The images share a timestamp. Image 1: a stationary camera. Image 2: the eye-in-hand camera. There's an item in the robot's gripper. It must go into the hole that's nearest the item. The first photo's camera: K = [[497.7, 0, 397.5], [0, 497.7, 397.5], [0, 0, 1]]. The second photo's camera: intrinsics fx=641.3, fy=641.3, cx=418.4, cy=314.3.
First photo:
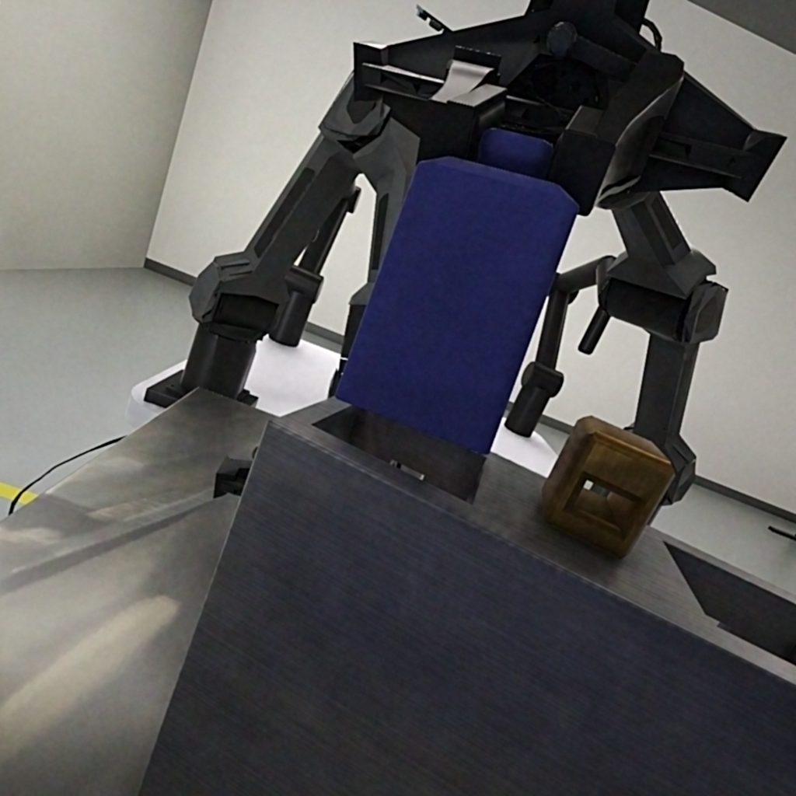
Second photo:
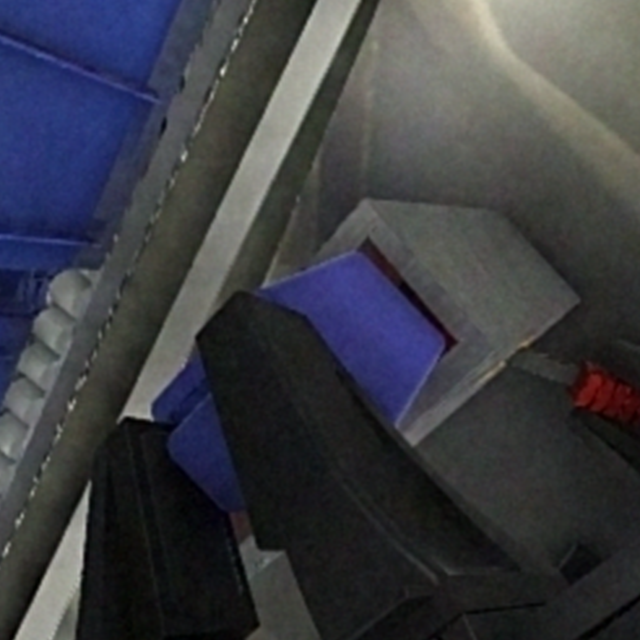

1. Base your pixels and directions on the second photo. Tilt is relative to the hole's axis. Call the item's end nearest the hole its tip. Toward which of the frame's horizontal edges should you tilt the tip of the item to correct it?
Toward the bottom edge
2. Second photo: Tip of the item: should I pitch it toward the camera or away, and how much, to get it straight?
Toward, 9°
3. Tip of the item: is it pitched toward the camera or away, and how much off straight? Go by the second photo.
Away, 9°
